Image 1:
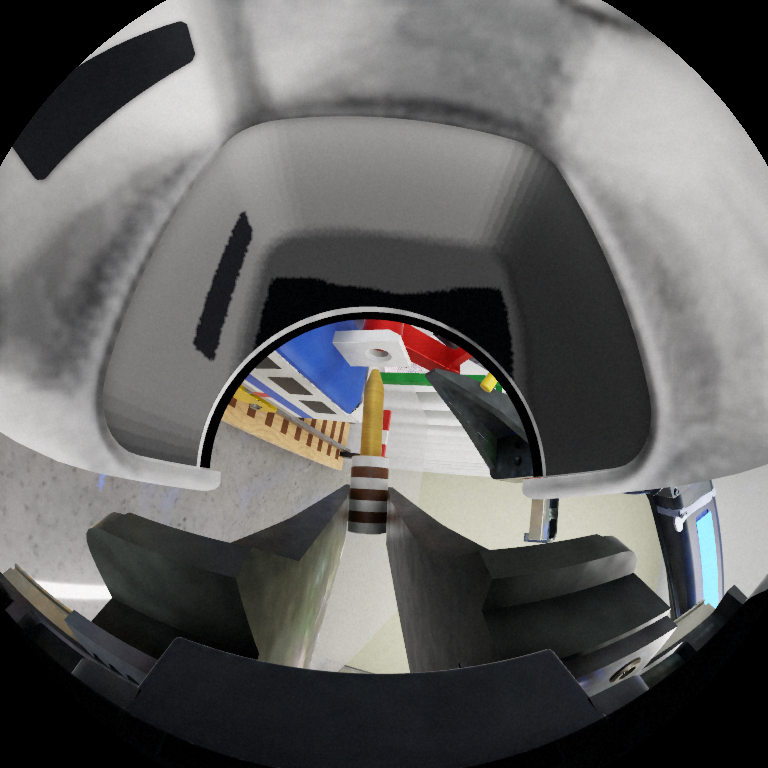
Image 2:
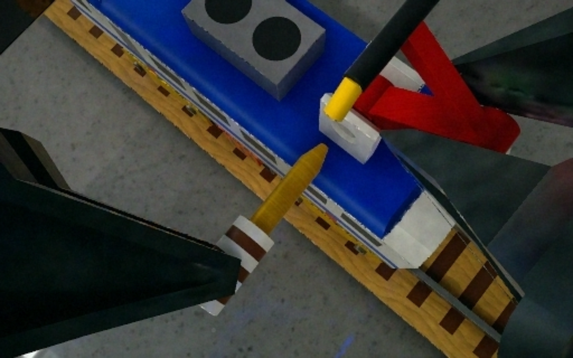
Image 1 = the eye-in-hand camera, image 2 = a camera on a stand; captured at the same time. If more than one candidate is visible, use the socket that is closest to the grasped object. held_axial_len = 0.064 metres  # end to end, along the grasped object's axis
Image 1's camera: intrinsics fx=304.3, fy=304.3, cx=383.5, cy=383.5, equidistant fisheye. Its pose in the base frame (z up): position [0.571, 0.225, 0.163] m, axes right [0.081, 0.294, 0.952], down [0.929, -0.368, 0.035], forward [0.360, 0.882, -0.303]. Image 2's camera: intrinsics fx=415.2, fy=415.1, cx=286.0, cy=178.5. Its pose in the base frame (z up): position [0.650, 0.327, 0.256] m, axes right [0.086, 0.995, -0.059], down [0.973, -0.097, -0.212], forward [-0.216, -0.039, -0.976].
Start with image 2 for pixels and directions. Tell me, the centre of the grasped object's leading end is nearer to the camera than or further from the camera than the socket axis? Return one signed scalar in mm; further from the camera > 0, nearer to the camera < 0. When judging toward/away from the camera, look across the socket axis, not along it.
-0.6
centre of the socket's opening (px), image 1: [378, 355]
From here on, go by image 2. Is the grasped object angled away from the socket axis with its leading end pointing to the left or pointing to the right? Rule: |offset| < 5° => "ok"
ok
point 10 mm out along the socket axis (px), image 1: [374, 376]
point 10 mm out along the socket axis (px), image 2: [325, 154]
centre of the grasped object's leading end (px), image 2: [324, 146]
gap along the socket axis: 8.3 mm
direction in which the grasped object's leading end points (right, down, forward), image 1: [0.04, -0.93, 0.37]
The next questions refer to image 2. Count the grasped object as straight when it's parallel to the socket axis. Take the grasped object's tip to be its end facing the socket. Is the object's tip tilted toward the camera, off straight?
No.
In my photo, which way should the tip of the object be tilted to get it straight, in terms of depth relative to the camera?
Toward the camera
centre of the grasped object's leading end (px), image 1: [375, 370]
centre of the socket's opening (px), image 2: [344, 132]
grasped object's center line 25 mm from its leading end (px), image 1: [372, 430]
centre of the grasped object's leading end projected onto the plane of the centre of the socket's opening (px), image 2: [340, 128]
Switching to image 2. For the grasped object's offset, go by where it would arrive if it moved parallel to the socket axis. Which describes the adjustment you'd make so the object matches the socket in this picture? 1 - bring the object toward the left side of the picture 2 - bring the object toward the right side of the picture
2
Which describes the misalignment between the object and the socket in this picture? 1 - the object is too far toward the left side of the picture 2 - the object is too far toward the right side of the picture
1
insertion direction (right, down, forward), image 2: [0.65, -0.76, 0.10]
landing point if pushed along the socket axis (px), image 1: [379, 352]
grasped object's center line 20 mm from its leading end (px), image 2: [287, 191]
